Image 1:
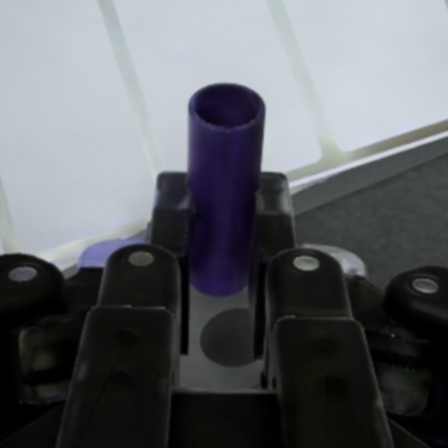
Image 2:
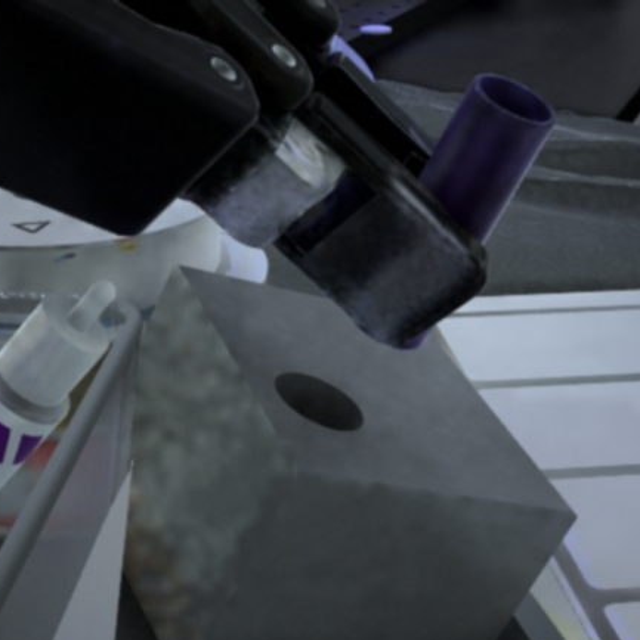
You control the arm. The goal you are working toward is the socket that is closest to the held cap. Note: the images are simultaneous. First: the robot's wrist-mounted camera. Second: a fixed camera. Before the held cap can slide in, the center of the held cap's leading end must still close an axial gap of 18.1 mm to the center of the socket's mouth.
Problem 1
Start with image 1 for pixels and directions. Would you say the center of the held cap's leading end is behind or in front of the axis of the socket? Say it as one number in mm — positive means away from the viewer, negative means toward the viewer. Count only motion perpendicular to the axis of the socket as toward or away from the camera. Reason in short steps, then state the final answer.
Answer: Image 1: leading end at (219, 272), socket at (236, 336)
Image 2: leading end at (386, 322), socket at (319, 401)
Let g be the gap along the axis, d the offset away from image 1's camera, and s the offset to the right in image 1
s ≈ -0.8 mm
In image 1 it looks 14.5 mm out along the axis: 0.62 g + 0.78 d = 14.5
In image 2 it looks 17.2 mm out along the axis: 0.91 g + 0.12 d - 0.41 s = 17.2
Solving: g = 18.0 mm, d = 4.3 mm
Final answer: 4.3
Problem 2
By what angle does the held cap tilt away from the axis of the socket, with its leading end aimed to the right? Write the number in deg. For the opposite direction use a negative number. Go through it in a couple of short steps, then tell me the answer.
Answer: Leading end at (219, 272)
30 mm back along its center line: (223, 169)
If it were straight, that would be at (196, 170)
The difference has a component of 26.8 px to the right
At about 5.19 px/mm, that's 26.8 / 5.19 = 5.2 mm
Its rear end leans asin(5.2 / 30) = 10° that way, so its leading end points to the left
Final answer: -10
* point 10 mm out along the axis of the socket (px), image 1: (230, 309)
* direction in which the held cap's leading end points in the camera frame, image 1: [-0.03, 0.64, 0.76]
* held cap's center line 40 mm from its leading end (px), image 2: (499, 127)
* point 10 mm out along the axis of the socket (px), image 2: (344, 354)
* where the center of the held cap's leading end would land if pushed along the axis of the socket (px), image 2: (340, 407)
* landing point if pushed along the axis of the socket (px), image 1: (230, 323)
